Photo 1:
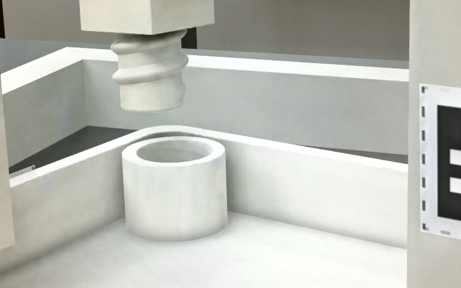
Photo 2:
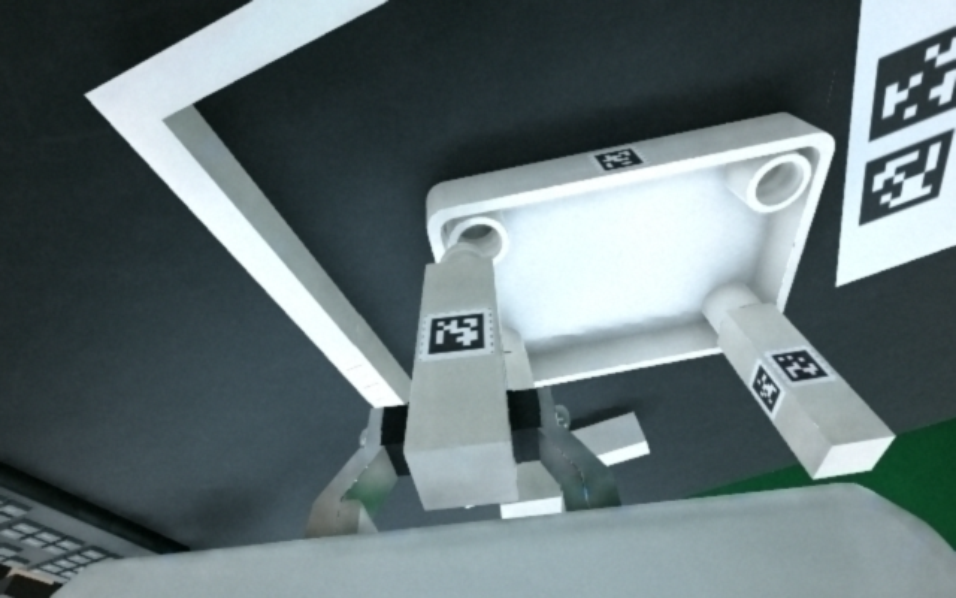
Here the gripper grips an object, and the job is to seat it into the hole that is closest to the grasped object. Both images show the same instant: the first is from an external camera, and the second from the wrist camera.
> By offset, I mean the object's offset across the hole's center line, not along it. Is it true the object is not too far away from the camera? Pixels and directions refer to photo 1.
No
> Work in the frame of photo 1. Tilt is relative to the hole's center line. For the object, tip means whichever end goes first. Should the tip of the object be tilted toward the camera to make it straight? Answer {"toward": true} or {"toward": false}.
{"toward": false}
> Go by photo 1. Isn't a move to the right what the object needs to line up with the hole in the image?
Yes
